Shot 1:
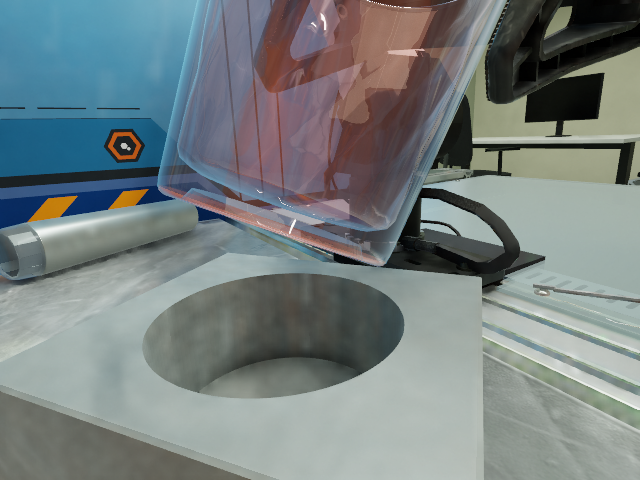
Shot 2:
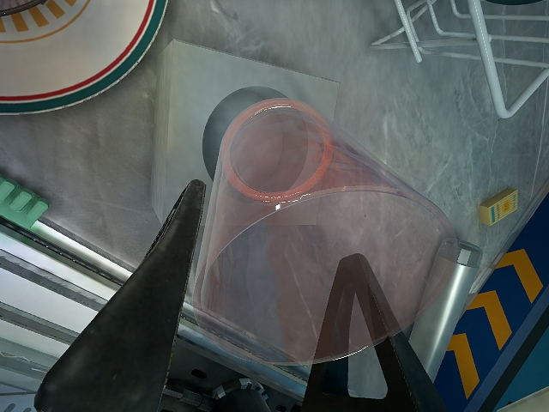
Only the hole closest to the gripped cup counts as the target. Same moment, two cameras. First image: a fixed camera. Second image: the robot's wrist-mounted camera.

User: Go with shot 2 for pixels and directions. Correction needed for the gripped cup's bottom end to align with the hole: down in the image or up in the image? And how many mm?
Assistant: Up, 1.0 mm
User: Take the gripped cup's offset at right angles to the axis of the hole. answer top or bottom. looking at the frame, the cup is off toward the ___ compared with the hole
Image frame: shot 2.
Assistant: bottom
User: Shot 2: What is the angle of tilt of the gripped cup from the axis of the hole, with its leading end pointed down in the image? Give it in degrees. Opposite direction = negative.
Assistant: -24
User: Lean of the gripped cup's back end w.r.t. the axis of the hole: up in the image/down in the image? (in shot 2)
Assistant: Down
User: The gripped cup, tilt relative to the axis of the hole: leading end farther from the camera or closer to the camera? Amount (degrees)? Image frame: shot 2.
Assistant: Farther, 11°
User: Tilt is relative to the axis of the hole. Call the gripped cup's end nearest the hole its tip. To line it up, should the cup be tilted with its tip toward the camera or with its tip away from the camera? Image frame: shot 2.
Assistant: Tilt it 11° with its tip toward the camera.
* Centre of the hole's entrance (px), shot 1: (277, 316)
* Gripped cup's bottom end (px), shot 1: (274, 231)
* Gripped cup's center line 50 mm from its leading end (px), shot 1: (333, 55)
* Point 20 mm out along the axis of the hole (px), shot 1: (272, 247)
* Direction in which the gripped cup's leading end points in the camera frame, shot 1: [-0.32, 0.95, -0.03]
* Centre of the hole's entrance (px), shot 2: (259, 147)
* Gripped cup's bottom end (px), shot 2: (277, 153)
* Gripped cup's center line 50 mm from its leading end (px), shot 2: (297, 210)
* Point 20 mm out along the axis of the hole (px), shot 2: (274, 151)
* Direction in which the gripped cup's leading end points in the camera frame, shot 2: [-0.16, -0.59, 0.79]
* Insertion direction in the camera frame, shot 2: [-0.45, -0.25, 0.85]
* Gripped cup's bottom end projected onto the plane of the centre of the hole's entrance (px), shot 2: (259, 149)
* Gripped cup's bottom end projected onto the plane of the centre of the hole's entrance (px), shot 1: (279, 314)
